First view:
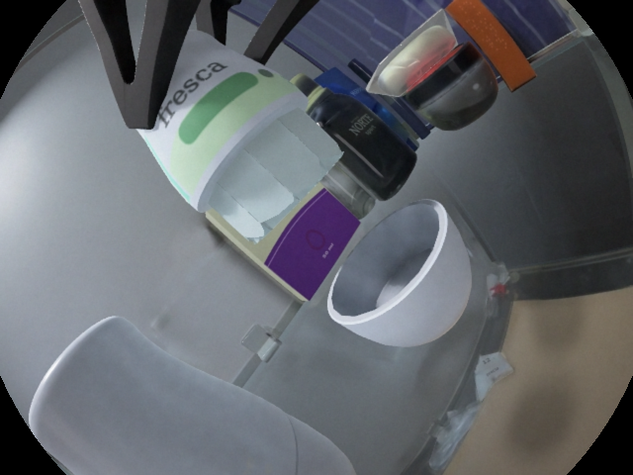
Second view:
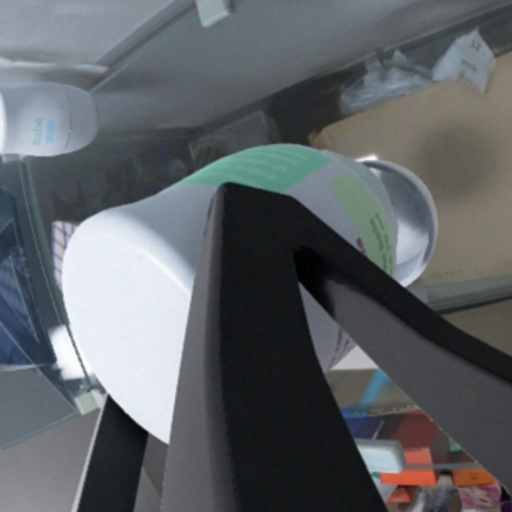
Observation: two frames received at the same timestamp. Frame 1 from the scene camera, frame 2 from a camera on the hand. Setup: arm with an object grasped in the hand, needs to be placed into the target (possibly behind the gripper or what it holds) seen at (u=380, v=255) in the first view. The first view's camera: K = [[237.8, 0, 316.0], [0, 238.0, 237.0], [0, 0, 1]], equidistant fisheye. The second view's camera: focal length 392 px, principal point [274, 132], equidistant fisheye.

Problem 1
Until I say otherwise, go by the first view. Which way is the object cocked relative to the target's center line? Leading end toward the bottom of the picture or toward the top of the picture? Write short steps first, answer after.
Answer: Leading end at [297, 197]
50 mm back along its center line: [201, 107]
If it were straight, that would be at [199, 113]
The difference has a component of 5.7 px toward the top of the picture
At about 2.69 px/mm, that's 5.7 / 2.69 = 2.1 mm
Its back end leans asin(2.1 / 50) = 2° that way, so its leading end points toward the bottom of the picture
So: Down

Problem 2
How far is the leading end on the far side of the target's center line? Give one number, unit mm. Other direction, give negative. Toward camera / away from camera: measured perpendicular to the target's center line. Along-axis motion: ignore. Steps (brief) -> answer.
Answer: The first view: leading end at [297, 197], target at [380, 255]
The second view: leading end at [323, 225], target at [365, 230]
Let g be the gap along the axis, d the offset away from the first view's camera, and s the offset downward in the first view
s ≈ 4.5 mm
In the first view it looks 34.5 mm out along the axis: 0.91 g + 0.42 d - 0.01 s = 34.5
In the second view it looks 8.7 mm out along the axis: 0.41 g - 0.74 d + 0.53 s = 8.7
Solving: g = 33.4 mm, d = 10.0 mm
So: 10.0

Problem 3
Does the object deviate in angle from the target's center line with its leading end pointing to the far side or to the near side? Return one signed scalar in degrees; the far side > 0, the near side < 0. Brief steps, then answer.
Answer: If it were straight, the object would be seen about 89° from end-on
It's seen about 87° from end-on
Its back end leans 89 - 87 = 2° to the near side, so its leading end points to the far side
So: 2

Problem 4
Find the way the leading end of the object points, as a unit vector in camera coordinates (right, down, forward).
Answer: [0.71, 0.67, 0.23]

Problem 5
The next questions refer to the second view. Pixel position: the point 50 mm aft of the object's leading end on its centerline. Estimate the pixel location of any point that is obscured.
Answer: [222, 298]

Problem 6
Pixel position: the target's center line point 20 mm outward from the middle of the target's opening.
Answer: [346, 246]

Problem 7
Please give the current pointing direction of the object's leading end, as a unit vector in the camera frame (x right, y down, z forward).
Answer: [0.49, -0.09, 0.86]

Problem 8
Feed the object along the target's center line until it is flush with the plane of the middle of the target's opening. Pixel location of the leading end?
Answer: [360, 202]

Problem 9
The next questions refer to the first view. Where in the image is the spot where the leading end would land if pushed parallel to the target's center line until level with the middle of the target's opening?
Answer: [363, 256]
